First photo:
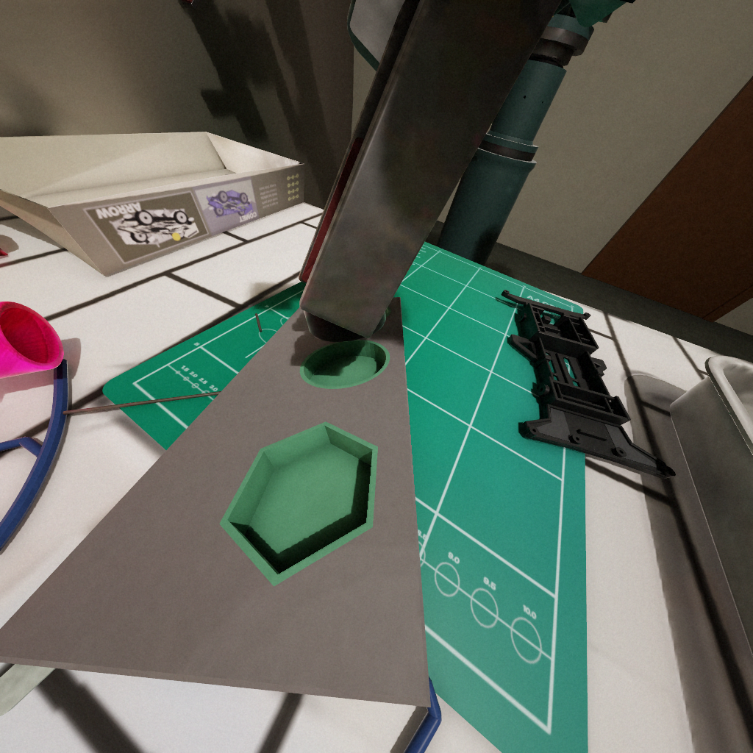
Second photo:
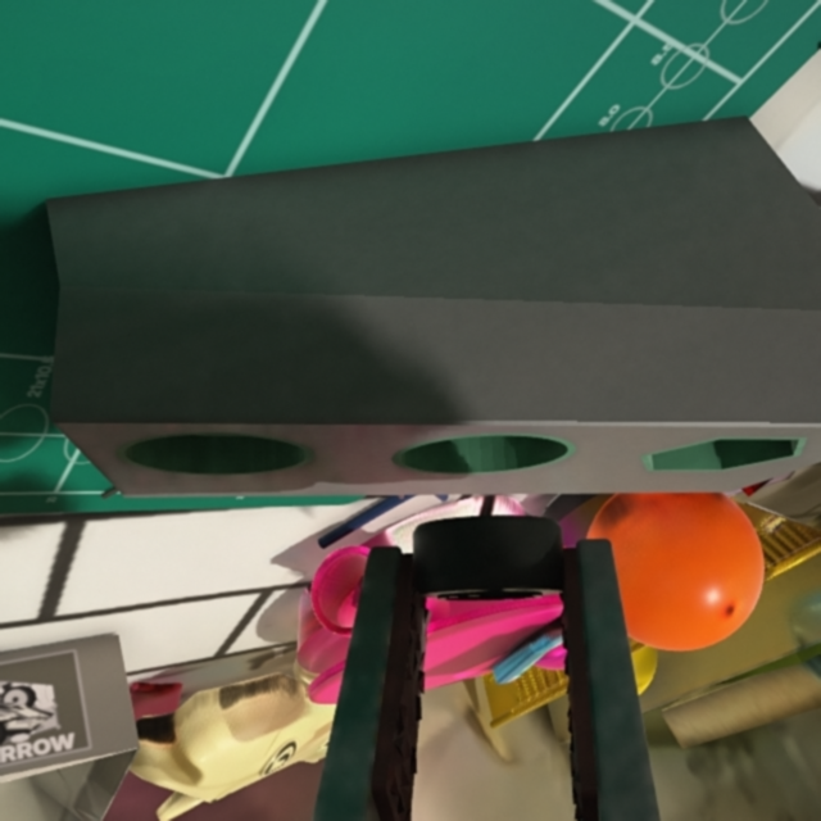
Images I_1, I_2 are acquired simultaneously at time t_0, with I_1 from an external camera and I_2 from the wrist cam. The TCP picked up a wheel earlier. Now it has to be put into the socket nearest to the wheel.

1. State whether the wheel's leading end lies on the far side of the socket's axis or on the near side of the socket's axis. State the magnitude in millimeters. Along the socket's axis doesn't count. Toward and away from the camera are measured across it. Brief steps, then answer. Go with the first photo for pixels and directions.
The first photo: leading end at [348, 325], socket at [345, 360]
The second photo: leading end at [486, 525], socket at [482, 456]
Let g be the gap along the axis, d the offset away from the first photo's camera, and s the offset to the right in the first photo
s ≈ 3.4 mm
In the first photo it looks 10.7 mm out along the axis: 0.86 g + 0.51 d - 0.01 s = 10.7
In the second photo it looks -0.2 mm across the axis (right is positive): -1.0 d + 0.01 s = -0.2
Solving: g = 12.3 mm, d = 0.2 mm
So: Far side, 0.2 mm
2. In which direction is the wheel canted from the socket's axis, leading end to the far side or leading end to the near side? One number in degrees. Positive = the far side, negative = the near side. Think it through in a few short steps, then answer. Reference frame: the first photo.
If it were straight, the wheel would be seen about 68° from end-on
It's seen about 68° from end-on
Its back end leans 68 - 68 = 0°
So: 0
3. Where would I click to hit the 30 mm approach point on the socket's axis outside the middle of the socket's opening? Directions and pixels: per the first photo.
[325, 268]
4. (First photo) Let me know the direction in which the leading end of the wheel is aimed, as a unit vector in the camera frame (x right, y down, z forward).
[0.10, 0.82, 0.57]
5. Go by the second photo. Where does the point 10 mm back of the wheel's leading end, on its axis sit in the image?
[489, 587]
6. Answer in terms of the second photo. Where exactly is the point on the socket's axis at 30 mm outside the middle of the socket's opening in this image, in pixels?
[494, 636]
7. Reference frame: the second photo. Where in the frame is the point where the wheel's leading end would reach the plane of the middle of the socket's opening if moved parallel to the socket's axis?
[481, 451]
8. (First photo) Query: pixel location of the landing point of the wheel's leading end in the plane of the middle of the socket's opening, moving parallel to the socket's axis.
[354, 358]
